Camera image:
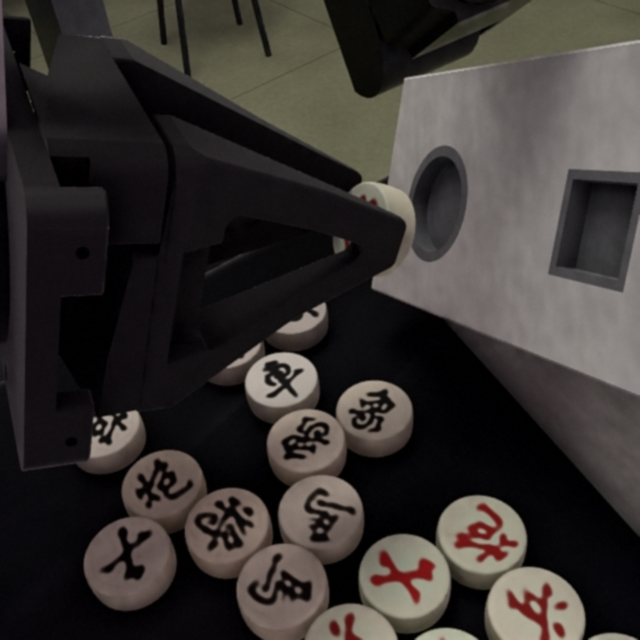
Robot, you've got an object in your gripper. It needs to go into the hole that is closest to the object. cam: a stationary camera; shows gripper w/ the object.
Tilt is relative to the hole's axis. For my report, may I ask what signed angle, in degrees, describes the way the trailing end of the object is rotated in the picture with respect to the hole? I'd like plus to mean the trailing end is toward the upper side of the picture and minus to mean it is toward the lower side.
+5°
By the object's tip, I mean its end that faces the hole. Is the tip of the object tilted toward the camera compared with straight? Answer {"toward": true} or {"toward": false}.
{"toward": false}
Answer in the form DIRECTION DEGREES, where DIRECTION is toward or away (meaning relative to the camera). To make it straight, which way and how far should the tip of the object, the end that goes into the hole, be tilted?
toward 11
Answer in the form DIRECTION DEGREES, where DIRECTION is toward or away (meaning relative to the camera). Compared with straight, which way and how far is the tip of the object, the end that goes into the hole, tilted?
away 11
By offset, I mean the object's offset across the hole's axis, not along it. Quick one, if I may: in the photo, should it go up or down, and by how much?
Up, 10.8 mm
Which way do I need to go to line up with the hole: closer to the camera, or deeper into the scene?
Deeper into the scene.
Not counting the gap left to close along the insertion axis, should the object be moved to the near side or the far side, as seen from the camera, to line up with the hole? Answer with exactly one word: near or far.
far
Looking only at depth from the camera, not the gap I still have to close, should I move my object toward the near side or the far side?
Toward the far side.
